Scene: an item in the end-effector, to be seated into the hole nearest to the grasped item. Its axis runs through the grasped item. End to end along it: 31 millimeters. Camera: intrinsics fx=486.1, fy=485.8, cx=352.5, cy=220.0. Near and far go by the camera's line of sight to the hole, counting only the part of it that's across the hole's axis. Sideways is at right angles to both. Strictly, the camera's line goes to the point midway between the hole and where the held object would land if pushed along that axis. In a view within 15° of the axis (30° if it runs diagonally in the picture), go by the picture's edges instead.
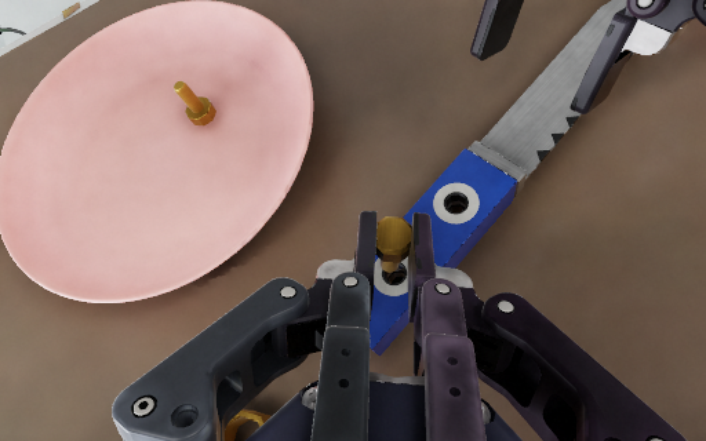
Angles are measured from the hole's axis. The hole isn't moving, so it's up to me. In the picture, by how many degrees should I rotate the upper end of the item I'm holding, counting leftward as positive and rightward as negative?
13°
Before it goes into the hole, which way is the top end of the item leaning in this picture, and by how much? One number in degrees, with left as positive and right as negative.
-13°
